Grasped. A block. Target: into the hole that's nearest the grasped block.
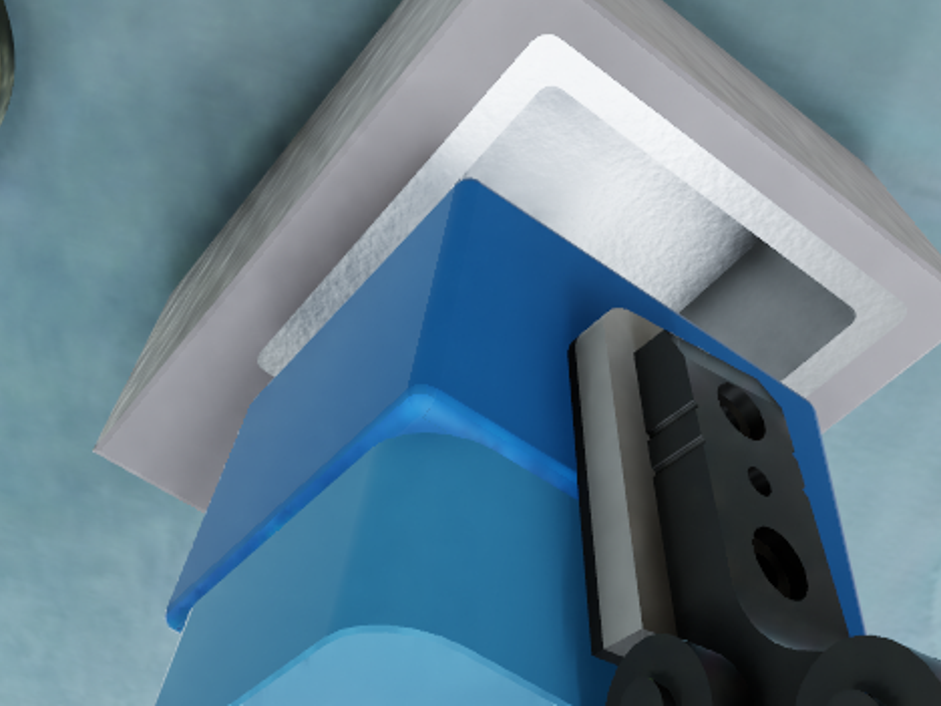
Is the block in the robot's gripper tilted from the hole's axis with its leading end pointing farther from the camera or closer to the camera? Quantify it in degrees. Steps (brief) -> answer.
If it were straight, the block would be seen about 42° from end-on
It's seen about 49° from end-on
Its rear end leans 49 - 42 = 7° farther from the camera, so its leading end points closer to the camera
Answer: closer, 7°

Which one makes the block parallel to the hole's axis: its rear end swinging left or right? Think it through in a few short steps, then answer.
Leading end at (513,401)
30 mm back along its center line: (493,582)
If it were straight, that would be at (522,565)
The difference has a component of 32.2 px left
At about 7.84 px/mm, that's 32.2 / 7.84 = 4.1 mm
Its rear end leans asin(4.1 / 30) = 8° that way, so its leading end points right
Answer: right

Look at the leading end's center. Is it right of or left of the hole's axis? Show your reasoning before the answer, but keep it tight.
Leading end at (513,401), hole at (571,337)
Gap along the axis ≈ 15.6 mm
Pushed straight in, it lands at (509,337)
Its miss has a component of 60.9 px left
Scale that way ≈ 5.91 px/mm
Offset = 60.9 / 5.91 = 10.3 mm
Answer: left

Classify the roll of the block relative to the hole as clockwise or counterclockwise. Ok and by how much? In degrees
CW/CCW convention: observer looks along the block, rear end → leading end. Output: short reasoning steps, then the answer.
Across its leading end, its midline runs from (345,297) to (668,496)
Matched to the hole, that would run from (349,292) to (662,500)
So it's rolled about 2° counterclockwise
Answer: counterclockwise, 2°
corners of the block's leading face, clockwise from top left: (467,166), (819,402), (546,572), (249,400)
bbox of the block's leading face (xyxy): [249, 166, 819, 572]
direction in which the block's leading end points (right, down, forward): [0.17, -0.54, 0.83]
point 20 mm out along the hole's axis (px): (583,421)
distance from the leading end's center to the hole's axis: 10.4 mm
